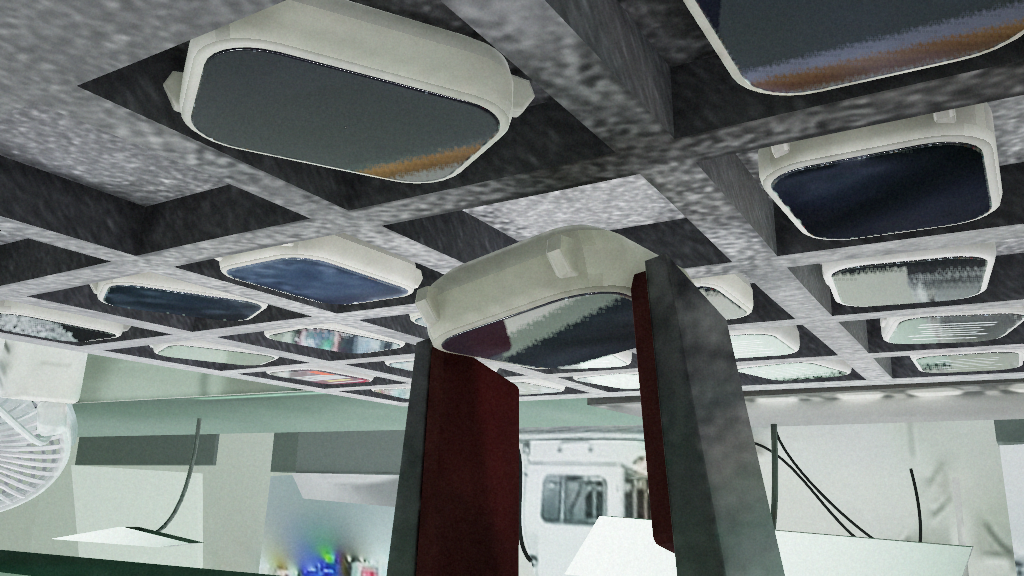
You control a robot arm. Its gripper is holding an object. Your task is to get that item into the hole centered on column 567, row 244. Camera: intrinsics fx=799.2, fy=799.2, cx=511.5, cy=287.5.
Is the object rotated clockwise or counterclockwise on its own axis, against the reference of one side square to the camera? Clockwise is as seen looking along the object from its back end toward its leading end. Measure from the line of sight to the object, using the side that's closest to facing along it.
Counterclockwise
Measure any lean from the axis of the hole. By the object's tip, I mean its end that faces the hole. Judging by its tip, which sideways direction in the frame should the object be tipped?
Right
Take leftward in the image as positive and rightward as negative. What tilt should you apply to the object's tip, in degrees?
-11°
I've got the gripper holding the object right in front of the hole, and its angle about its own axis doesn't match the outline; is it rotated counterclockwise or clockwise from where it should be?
It's rotated 2° counterclockwise from where it should be.
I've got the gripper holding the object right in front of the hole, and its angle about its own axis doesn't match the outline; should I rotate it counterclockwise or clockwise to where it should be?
Rotate it 2° clockwise.
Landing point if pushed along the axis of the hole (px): (562, 195)
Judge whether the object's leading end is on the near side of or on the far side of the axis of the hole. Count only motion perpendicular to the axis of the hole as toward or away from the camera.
Near side
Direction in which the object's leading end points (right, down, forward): [-0.16, -0.94, 0.31]
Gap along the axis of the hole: 15.1 mm
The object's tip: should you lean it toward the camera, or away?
toward
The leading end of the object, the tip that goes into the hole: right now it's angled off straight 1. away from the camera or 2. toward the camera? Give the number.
1
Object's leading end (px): (561, 272)
